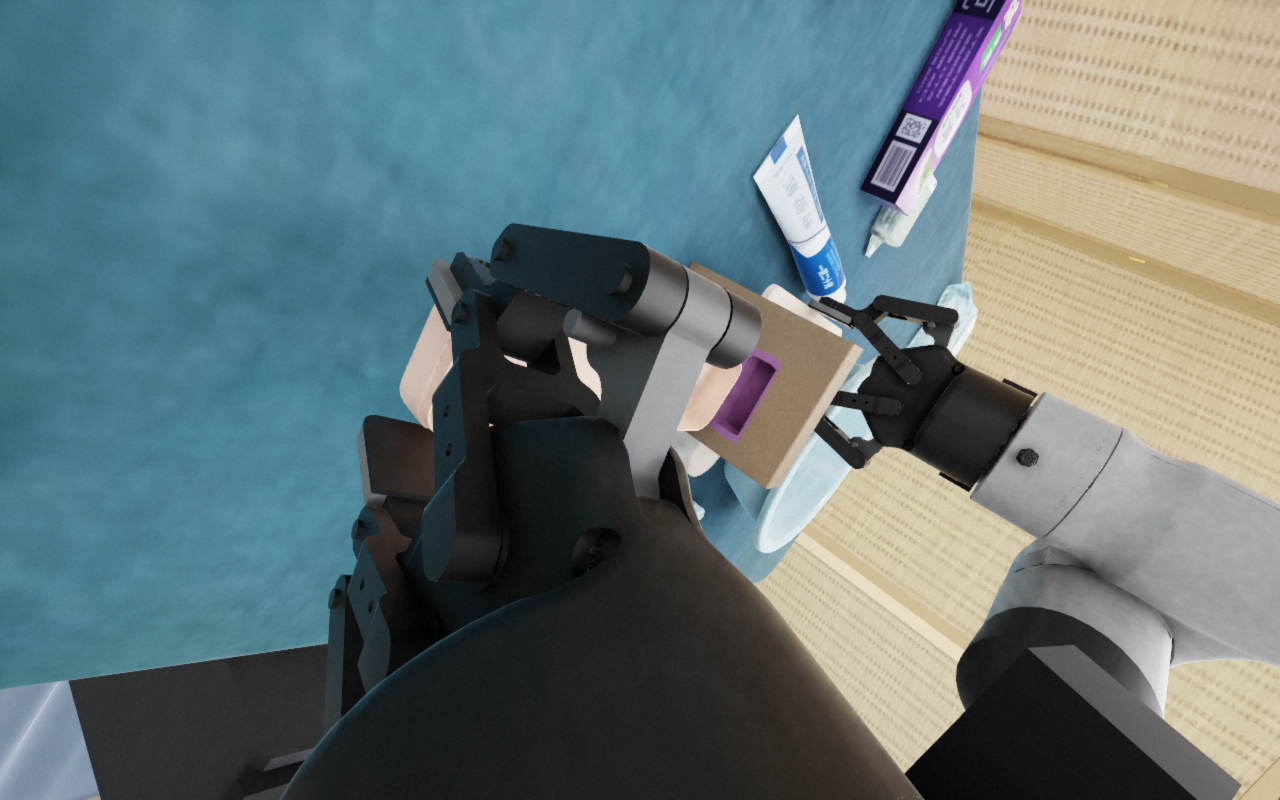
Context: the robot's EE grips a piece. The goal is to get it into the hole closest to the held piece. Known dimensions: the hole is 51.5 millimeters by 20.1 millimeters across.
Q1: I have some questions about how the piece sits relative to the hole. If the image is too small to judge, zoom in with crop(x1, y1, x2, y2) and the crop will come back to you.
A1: crop(500, 180, 850, 530)
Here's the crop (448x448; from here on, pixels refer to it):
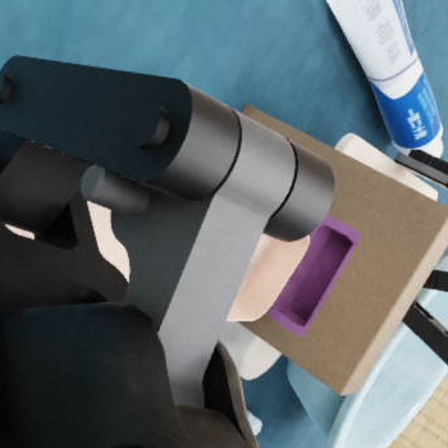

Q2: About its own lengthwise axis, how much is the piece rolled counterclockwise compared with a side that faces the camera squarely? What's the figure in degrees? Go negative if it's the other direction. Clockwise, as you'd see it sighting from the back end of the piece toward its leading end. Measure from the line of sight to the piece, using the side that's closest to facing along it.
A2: -28

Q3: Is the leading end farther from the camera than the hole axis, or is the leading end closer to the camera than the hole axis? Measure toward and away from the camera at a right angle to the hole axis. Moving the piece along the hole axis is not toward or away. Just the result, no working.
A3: farther

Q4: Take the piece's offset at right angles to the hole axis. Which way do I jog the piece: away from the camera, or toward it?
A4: toward

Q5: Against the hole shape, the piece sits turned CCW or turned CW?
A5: CW

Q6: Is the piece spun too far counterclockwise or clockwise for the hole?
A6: Clockwise

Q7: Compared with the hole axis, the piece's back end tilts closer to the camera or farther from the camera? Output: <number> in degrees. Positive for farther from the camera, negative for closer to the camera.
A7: 0

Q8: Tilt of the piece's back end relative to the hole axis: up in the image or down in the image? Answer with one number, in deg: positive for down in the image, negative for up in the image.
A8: 1
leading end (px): (275, 268)
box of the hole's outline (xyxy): [272, 221, 354, 329]
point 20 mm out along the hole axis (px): (296, 272)
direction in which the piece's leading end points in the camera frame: [0.55, 0.04, 0.83]
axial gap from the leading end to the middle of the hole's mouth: 32.1 mm
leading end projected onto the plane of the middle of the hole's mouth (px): (302, 273)
